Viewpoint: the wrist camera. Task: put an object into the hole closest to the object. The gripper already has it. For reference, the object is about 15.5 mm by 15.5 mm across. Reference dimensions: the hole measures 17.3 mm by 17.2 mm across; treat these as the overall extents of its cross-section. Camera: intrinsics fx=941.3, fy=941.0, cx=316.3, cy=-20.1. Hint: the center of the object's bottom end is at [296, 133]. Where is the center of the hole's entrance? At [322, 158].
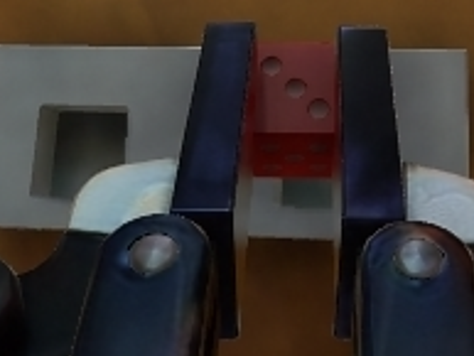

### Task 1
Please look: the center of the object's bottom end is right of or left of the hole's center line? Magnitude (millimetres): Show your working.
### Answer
Leading end at [296, 133], hole at [322, 158]
Gap along the axis ≈ 20.2 mm
Pushed straight in, it lands at [312, 146]
Its miss has a component of 10.7 px left
Scale that way ≈ 5.61 px/mm
Offset = 10.7 / 5.61 = 1.9 mm
Answer: Left, 1.9 mm

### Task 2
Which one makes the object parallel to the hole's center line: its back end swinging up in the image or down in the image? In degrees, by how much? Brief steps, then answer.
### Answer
Leading end at [296, 133]
10 mm back along its center line: [295, 104]
If it were straight, that would be at [286, 125]
The difference has a component of 21.7 px up in the image
At about 6.79 px/mm, that's 21.7 / 6.79 = 3.2 mm
Its back end leans asin(3.2 / 10) = 19° that way, so its leading end points down in the image
Answer: Down, 19°

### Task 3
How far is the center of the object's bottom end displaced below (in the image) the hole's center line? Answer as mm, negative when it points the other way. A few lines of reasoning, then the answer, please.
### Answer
Leading end at [296, 133], hole at [322, 158]
Gap along the axis ≈ 20.2 mm
Pushed straight in, it lands at [312, 146]
Its miss has a component of 12.0 px up in the image
Scale that way ≈ 5.71 px/mm
Offset = 12.0 / 5.71 = 2.1 mm
Answer: -2.1

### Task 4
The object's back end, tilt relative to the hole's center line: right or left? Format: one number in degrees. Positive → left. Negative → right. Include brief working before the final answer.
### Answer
Leading end at [296, 133]
10 mm back along its center line: [295, 104]
If it were straight, that would be at [286, 125]
The difference has a component of 8.1 px right
At about 6.71 px/mm, that's 8.1 / 6.71 = 1.2 mm
Its back end leans asin(1.2 / 10) = 7° that way, so its leading end points left
Answer: -7
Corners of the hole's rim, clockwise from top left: [276, 108], [372, 110], [370, 209], [272, 206]
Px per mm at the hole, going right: 5.6
